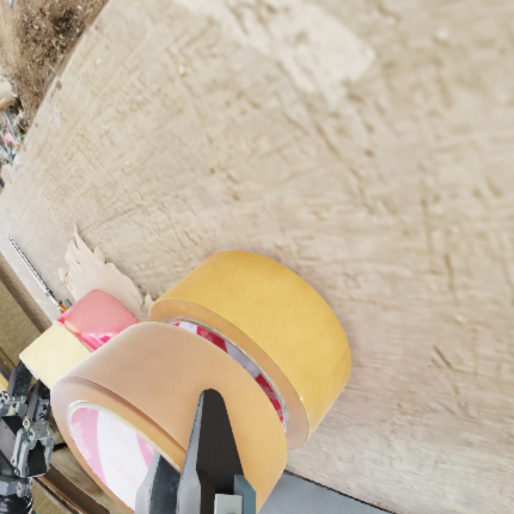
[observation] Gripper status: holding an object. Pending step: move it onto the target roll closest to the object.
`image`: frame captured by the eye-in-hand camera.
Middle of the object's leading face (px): (189, 416)
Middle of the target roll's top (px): (220, 382)
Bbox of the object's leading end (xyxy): [111, 320, 287, 490]
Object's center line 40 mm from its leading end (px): (136, 473)
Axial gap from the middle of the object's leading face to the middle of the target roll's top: 24.2 mm
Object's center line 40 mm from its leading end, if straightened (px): (132, 476)
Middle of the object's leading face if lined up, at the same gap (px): (189, 416)
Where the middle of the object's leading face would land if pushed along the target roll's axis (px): (220, 383)
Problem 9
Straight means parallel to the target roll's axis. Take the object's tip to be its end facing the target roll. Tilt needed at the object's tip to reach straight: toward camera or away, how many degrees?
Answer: Toward, 17°
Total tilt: 17 degrees
